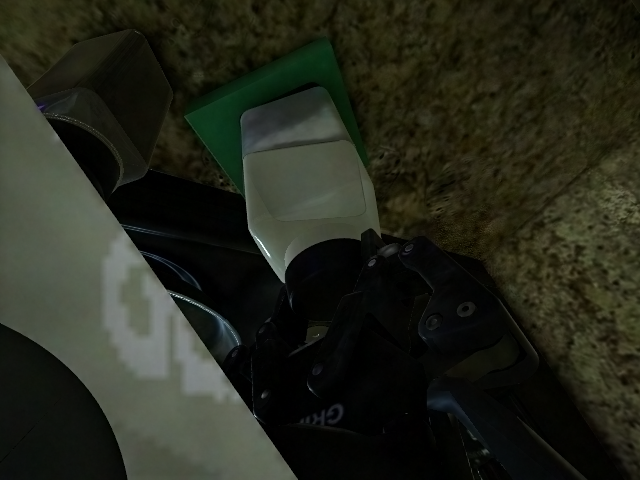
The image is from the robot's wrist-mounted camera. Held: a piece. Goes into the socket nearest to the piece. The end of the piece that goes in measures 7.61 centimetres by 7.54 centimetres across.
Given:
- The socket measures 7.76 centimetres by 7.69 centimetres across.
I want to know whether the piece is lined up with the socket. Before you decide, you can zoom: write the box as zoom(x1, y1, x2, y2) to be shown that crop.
zoom(50, 0, 440, 390)
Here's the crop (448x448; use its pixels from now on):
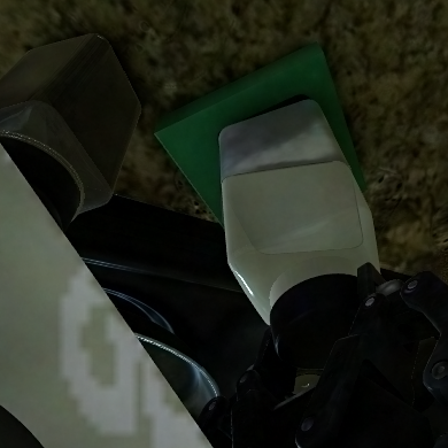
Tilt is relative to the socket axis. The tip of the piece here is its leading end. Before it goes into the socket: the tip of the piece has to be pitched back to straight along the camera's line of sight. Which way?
Away from the lens
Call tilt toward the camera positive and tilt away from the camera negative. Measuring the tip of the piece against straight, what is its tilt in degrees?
+3°
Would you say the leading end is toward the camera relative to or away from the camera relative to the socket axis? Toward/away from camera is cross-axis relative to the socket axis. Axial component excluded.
Toward
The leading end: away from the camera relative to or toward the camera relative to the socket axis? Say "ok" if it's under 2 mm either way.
Toward
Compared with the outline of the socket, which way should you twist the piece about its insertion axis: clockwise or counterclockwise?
Twist it counterclockwise.
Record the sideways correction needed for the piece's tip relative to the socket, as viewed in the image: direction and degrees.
Right, 2°
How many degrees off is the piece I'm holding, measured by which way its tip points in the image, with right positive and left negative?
-2°
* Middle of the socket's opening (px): (279, 157)
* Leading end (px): (280, 156)
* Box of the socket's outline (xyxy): [209, 89, 340, 212]
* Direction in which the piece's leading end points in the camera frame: [-0.20, -0.73, 0.65]
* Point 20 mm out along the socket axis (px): (282, 170)
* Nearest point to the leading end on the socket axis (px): (280, 162)
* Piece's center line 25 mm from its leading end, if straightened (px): (283, 173)
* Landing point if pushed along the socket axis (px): (279, 152)
